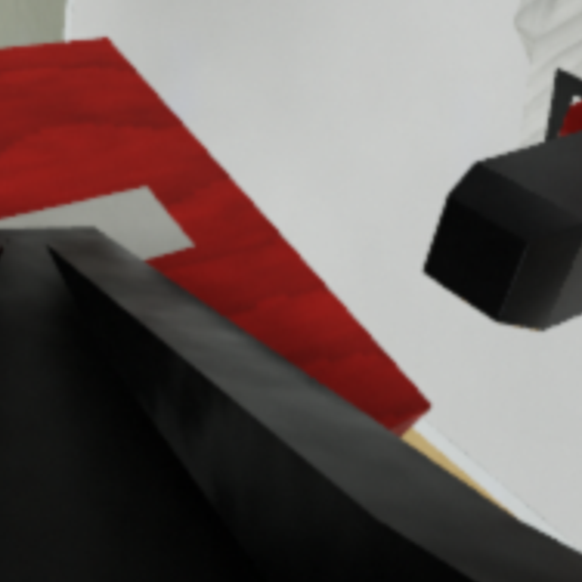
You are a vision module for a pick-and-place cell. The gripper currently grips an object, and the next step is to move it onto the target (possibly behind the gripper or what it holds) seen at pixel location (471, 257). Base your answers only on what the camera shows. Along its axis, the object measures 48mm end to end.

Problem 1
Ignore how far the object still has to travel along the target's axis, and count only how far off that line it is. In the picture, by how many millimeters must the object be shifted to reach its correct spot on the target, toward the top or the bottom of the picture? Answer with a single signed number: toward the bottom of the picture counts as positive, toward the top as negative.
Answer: +6.0 mm
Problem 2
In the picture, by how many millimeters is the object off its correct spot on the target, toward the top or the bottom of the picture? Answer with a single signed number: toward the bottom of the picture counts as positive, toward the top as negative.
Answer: -6.0 mm
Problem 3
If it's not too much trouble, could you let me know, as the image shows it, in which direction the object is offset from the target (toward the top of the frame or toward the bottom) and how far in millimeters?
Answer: Toward the top of the frame, 6.0 mm
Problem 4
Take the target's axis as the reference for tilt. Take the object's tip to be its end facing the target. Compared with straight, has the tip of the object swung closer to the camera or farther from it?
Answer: farther
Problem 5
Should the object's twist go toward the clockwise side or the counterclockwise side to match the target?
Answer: counterclockwise
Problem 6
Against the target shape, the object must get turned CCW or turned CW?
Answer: CCW
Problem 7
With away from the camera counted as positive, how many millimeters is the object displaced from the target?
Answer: 4.1 mm
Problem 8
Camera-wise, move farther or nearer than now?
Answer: Nearer
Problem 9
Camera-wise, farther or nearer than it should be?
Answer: Farther
